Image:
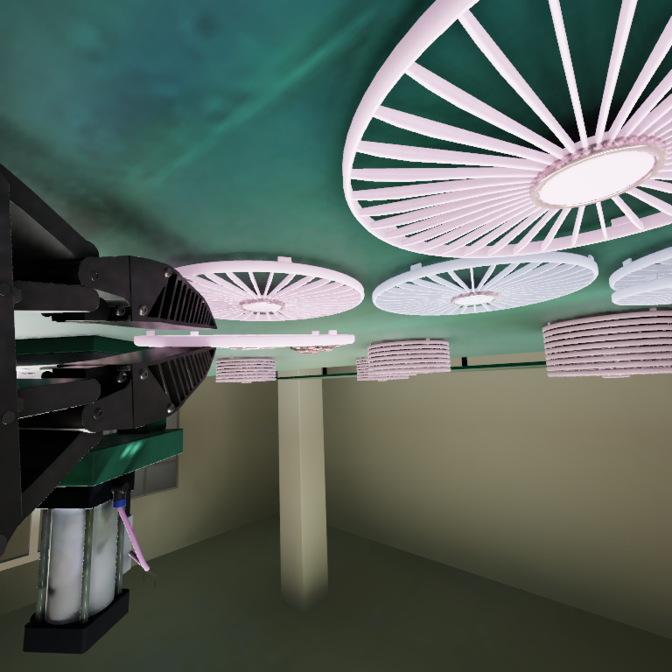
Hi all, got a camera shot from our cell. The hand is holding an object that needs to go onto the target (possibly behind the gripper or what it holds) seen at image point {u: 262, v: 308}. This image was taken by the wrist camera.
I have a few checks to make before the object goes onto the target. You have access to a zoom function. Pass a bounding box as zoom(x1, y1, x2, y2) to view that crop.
zoom(120, 190, 400, 470)
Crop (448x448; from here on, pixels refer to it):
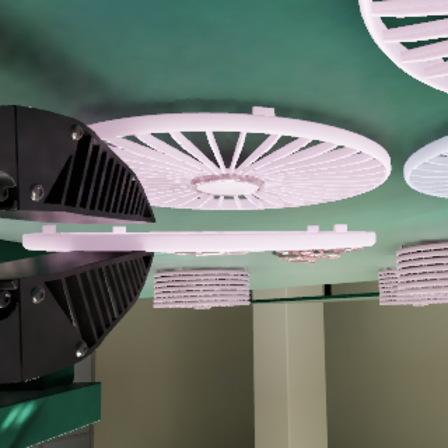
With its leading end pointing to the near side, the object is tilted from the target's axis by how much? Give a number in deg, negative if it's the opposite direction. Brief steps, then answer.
If it were straight, the object would be seen about 81° from end-on
It's seen about 90° from end-on
Its back end leans 90 - 81 = 9° to the far side, so its leading end points to the near side
=> 9
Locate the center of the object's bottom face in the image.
[211, 225]
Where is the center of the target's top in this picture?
[227, 189]
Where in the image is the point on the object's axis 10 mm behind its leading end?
[211, 248]
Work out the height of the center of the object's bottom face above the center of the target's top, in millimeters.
15.4 mm
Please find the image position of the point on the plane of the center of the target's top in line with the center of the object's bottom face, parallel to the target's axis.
[211, 190]
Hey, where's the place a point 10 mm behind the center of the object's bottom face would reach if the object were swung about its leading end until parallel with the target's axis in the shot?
[211, 248]
